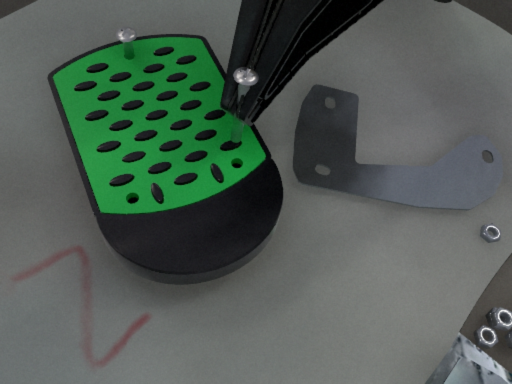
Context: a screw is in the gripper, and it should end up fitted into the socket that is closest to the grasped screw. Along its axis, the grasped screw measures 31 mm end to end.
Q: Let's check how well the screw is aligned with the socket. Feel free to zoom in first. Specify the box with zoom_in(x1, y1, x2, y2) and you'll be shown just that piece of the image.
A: zoom_in(180, 80, 290, 190)
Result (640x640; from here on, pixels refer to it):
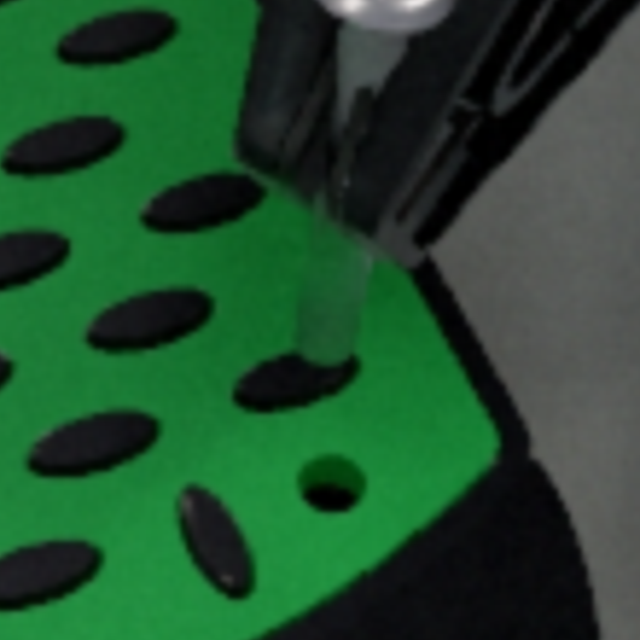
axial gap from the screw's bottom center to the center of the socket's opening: 5 mm
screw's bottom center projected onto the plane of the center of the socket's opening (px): (320, 384)
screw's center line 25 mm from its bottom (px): (374, 41)
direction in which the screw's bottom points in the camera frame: [-0.14, 0.57, 0.81]
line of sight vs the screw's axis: 42°
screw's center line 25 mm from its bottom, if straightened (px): (350, 66)
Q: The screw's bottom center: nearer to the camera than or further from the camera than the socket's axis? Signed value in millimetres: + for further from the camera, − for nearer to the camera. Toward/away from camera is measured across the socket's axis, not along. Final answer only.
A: 7
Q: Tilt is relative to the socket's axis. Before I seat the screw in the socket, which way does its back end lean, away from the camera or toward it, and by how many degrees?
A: Away from the camera, by 5 degrees.
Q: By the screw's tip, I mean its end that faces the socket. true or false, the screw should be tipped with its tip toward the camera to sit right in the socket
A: false
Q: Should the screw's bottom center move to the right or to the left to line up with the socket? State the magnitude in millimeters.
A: right, 1 mm
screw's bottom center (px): (324, 341)
